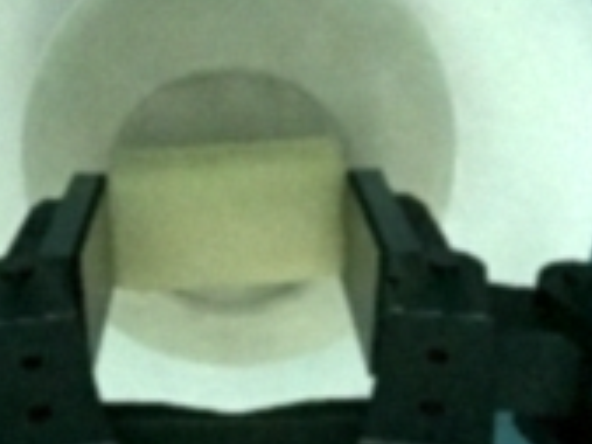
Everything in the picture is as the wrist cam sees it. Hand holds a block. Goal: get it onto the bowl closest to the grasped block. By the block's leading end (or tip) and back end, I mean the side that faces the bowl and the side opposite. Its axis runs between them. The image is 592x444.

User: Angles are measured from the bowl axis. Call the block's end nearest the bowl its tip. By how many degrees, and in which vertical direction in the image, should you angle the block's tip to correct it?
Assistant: 5° down
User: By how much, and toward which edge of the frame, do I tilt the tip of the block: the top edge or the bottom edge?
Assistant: 5° toward the bottom edge
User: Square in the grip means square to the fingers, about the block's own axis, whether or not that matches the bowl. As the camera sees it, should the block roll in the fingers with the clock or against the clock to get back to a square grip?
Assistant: with the clock
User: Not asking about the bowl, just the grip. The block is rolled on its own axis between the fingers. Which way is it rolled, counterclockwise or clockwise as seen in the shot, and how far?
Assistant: Counterclockwise, 3°
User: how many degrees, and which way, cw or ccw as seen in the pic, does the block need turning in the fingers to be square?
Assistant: 3° cw
